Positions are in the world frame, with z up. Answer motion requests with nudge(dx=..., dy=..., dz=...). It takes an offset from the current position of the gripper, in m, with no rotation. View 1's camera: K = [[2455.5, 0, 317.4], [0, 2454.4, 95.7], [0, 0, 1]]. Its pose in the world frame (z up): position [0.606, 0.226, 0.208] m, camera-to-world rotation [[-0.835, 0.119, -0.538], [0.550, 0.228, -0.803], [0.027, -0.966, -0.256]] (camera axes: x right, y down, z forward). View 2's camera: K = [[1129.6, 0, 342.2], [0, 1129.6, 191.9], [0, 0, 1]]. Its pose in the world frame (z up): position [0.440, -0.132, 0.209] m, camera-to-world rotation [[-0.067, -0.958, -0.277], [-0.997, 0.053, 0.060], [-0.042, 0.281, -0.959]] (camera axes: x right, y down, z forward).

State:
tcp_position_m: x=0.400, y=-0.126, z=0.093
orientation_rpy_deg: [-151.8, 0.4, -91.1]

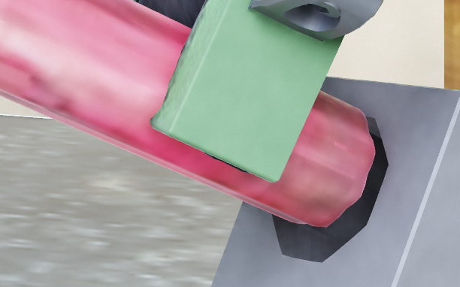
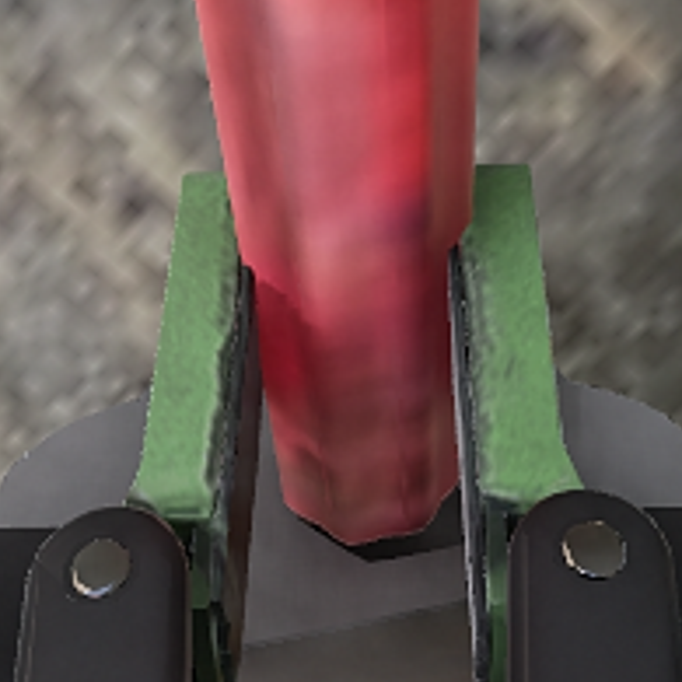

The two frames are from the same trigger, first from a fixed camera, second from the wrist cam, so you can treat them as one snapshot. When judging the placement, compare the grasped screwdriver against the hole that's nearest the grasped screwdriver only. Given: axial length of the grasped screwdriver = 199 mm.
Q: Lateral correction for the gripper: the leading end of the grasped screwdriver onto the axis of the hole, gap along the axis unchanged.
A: nudge(dx=0.002, dy=-0.003, dz=-0.003)
